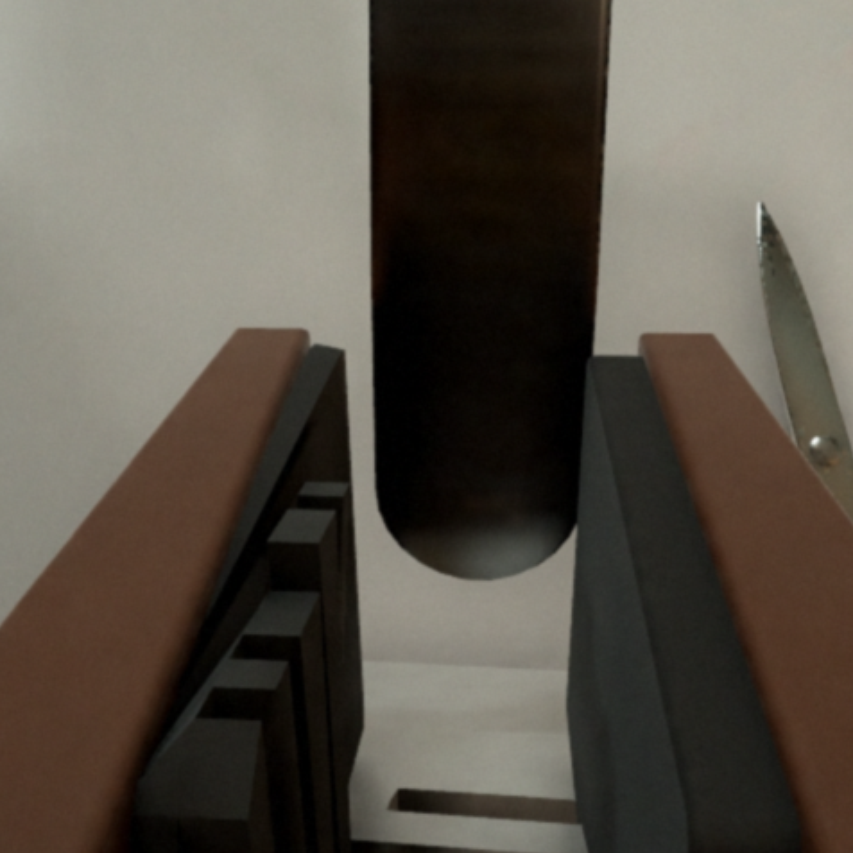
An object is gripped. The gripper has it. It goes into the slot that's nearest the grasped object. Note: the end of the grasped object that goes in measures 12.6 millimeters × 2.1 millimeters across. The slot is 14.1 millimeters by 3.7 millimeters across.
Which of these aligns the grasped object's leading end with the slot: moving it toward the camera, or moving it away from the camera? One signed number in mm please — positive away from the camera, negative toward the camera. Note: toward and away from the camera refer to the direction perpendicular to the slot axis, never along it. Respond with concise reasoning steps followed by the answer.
Leading end at (477, 570), slot at (512, 807)
Gap along the axis ≈ 12.4 mm
Pushed straight in, it lands at (475, 766)
Its miss has a component of 40.2 px away from the camera
Scale that way ≈ 6.02 px/mm
Offset = 40.2 / 6.02 = 6.7 mm
=> -6.7

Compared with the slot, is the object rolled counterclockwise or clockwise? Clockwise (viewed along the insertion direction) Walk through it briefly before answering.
Across its leading end, its midline runs from (412, 568) to (543, 573)
Matched to the slot, that would run from (413, 564) to (543, 577)
So it's rolled about 6° counterclockwise
=> counterclockwise

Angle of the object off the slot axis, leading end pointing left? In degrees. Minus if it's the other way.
1

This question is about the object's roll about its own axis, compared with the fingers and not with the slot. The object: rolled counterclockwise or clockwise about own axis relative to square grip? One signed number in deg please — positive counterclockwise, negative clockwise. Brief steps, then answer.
Across its leading end, its midline runs from (412, 568) to (543, 573)
Square in the fingers, that would run from (412, 569) to (543, 572)
So it's rolled about 1° clockwise
=> -1

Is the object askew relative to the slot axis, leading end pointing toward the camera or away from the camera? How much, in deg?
23° away

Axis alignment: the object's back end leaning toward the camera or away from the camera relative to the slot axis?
toward
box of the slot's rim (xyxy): [384, 787, 638, 829]
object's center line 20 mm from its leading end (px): (484, 263)
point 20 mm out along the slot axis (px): (516, 458)
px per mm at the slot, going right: 17.5
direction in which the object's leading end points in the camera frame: [0.00, 0.90, 0.43]
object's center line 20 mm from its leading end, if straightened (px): (481, 250)
